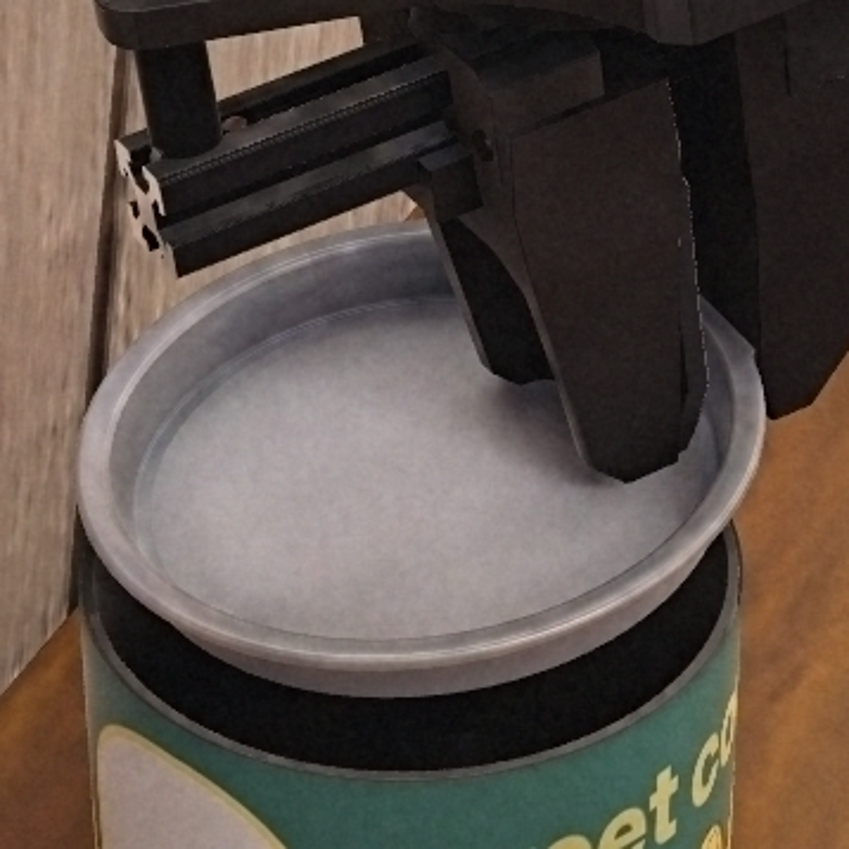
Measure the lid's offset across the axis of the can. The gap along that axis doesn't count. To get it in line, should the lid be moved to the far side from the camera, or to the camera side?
To the camera side, 4 mm.
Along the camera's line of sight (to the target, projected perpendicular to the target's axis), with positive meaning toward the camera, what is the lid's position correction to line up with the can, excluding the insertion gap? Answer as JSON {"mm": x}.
{"mm": 4}
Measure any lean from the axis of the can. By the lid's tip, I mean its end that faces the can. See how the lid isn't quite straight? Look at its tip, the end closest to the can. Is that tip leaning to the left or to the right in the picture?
Right
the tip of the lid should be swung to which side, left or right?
left
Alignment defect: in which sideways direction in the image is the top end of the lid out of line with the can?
Left
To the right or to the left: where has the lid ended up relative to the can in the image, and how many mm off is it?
To the right, 2 mm
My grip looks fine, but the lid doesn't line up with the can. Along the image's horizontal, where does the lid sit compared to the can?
To the right of it.
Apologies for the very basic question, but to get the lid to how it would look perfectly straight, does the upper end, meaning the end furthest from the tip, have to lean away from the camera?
Yes
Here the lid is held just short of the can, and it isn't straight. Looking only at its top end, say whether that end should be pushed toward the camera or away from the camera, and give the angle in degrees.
Away from the camera, 2°
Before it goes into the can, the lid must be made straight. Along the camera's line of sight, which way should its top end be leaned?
Away from the camera
